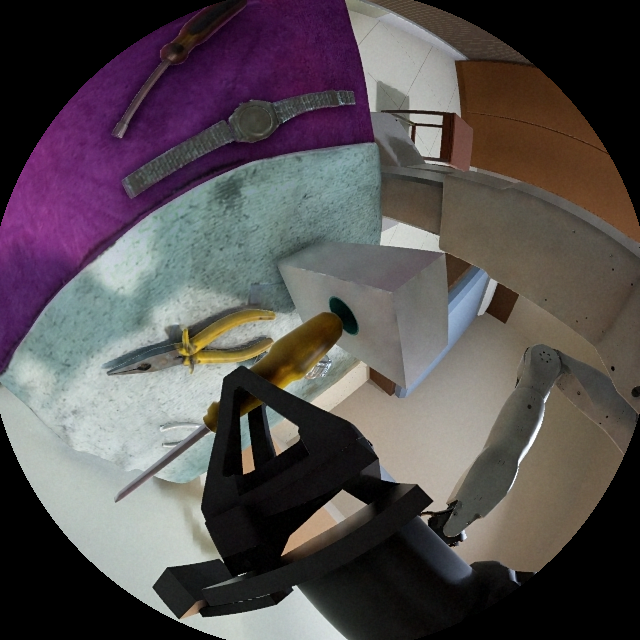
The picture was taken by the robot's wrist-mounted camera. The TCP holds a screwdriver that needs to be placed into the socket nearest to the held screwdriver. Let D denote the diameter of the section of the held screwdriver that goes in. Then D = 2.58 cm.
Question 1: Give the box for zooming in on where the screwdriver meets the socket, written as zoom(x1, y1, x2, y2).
zoom(210, 220, 390, 400)
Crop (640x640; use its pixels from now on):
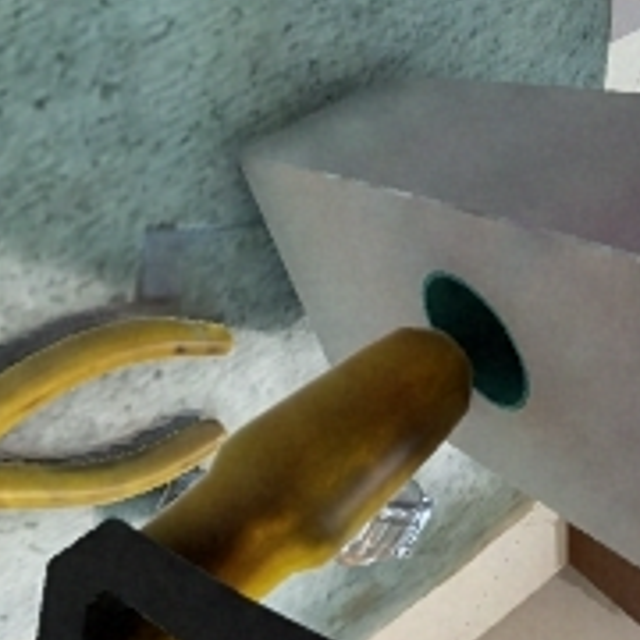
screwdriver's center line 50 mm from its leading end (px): (228, 541)

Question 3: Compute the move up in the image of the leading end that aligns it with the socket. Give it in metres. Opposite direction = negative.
-0.001
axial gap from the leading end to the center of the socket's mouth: 0.004 m
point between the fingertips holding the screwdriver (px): (125, 566)

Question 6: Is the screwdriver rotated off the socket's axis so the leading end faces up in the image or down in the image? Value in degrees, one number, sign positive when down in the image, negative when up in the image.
-6

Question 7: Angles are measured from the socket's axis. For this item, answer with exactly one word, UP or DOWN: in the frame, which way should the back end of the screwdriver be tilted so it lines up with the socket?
UP
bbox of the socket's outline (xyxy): [425, 277, 524, 405]
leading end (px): (452, 352)
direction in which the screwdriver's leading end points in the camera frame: [0.74, -0.61, 0.28]

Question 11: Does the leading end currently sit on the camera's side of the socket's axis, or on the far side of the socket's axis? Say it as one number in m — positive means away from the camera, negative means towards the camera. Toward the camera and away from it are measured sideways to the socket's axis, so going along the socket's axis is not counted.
0.000

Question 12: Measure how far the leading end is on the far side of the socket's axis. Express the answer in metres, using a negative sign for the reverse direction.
0.000
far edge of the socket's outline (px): (449, 358)
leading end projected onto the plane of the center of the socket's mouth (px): (471, 340)
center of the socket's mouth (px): (473, 342)
